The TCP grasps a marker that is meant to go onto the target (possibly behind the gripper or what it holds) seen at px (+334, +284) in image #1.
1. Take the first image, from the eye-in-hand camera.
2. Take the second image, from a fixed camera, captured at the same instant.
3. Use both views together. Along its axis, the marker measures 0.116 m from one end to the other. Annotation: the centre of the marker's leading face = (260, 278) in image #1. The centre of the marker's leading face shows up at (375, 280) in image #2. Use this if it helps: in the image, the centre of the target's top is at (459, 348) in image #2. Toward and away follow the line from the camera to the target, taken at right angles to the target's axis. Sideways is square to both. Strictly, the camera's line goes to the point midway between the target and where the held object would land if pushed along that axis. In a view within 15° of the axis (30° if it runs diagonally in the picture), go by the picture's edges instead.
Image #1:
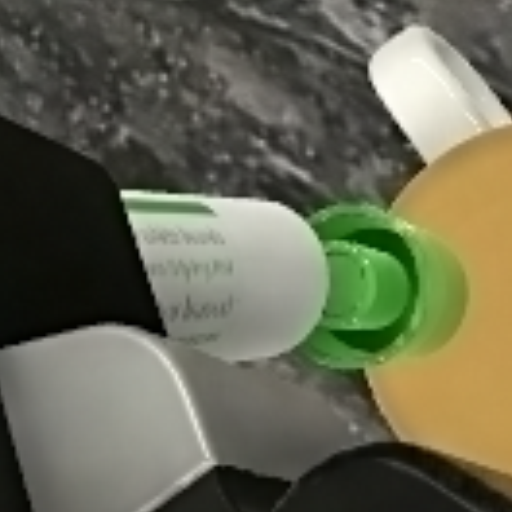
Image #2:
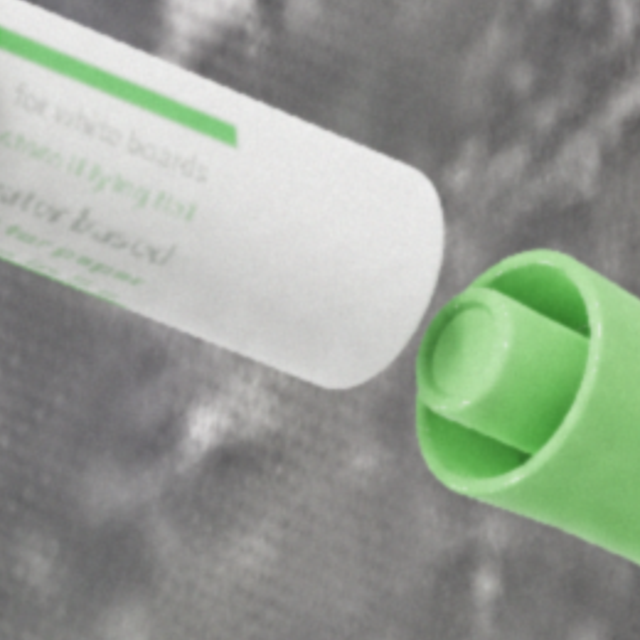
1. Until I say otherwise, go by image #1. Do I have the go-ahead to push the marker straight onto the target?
No. Swing the marker's back end 4° up in the image and 5° closer to the camera, pivoting on its leading end. Move the marker 7 mm closer to the camera. Then push it straight on.
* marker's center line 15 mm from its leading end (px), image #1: (188, 282)
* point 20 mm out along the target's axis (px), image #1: (264, 275)
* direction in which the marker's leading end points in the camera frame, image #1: [0.47, -0.06, 0.88]
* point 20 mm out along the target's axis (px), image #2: (258, 255)
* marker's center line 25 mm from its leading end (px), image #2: (96, 165)
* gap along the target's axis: 4 mm
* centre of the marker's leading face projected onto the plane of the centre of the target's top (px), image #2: (417, 300)
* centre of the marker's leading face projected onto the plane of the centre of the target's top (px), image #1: (275, 280)
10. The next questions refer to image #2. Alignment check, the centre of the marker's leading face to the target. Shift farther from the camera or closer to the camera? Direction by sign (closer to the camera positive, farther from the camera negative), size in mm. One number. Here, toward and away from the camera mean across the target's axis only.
7
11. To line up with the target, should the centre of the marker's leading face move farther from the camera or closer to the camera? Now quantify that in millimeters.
closer, 7 mm
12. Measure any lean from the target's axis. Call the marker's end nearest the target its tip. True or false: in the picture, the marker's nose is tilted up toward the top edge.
True
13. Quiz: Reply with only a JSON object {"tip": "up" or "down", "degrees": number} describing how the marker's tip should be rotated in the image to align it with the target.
{"tip": "down", "degrees": 2}
